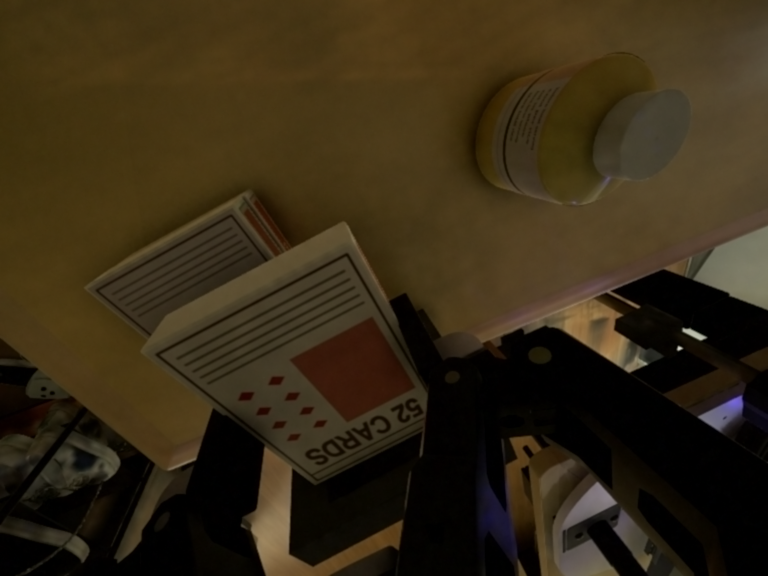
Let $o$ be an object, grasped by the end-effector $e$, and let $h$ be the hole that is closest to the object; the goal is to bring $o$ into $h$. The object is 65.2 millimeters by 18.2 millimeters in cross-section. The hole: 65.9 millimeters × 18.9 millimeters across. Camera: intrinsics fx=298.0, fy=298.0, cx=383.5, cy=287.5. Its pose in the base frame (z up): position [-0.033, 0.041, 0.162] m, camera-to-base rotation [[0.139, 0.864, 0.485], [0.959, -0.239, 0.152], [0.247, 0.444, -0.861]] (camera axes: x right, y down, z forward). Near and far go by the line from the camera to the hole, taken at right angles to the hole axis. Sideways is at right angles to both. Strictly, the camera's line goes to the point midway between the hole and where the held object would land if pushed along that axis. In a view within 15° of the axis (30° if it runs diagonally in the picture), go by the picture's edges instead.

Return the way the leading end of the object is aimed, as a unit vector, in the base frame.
[0.96, 0.29, -0.02]
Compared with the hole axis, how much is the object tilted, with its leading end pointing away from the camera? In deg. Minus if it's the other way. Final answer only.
1
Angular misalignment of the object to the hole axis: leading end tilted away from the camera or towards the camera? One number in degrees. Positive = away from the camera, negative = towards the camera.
1
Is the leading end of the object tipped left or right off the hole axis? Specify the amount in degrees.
0°
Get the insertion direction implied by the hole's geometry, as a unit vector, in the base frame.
[0.95, 0.30, 0.00]
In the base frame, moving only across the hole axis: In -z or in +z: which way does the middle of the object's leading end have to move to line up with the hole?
+z
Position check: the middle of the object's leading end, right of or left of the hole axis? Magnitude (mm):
0.6 mm left
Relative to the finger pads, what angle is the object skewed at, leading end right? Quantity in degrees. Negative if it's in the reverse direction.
0
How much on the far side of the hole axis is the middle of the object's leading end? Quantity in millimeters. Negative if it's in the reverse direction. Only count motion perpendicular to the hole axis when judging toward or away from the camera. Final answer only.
5.4
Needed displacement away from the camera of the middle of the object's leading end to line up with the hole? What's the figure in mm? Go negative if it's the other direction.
-5.4
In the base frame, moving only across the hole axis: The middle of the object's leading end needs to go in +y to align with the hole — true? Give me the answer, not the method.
yes
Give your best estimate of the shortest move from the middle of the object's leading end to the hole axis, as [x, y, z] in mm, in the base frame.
[-0.7, 2.4, 4.8]
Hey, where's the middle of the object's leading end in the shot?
(378, 433)
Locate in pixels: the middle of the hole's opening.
(391, 446)
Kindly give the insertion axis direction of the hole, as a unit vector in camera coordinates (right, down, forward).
[0.42, 0.75, 0.51]
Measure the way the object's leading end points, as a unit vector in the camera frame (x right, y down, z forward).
[0.41, 0.75, 0.52]
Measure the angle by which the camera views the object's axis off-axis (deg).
38
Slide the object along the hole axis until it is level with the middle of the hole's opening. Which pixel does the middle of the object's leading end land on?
(383, 439)
